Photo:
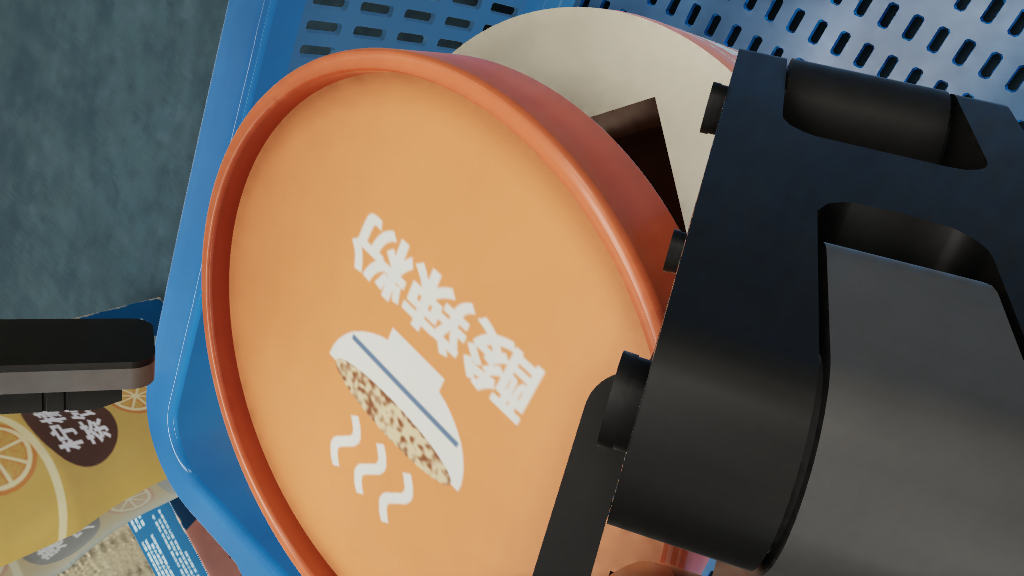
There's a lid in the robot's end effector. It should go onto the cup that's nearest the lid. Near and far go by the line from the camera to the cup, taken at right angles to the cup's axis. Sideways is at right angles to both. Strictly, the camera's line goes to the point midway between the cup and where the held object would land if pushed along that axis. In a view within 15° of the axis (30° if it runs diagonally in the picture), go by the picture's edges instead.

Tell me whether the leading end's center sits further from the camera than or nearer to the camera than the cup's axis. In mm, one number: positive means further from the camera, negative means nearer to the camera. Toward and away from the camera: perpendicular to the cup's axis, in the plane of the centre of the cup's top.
11
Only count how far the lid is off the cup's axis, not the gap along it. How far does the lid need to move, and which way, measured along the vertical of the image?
9 mm toward the top
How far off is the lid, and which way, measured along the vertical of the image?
9 mm toward the bottom
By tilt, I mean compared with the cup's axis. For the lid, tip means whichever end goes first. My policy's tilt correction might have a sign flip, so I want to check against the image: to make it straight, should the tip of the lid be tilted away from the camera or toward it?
The tip should be tilted away from the camera.
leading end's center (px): (448, 369)
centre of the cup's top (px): (563, 271)
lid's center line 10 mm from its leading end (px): (411, 386)
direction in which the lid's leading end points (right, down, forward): [0.63, -0.22, 0.74]
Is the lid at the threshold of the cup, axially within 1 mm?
no
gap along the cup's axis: 34 mm
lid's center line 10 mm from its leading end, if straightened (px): (414, 386)
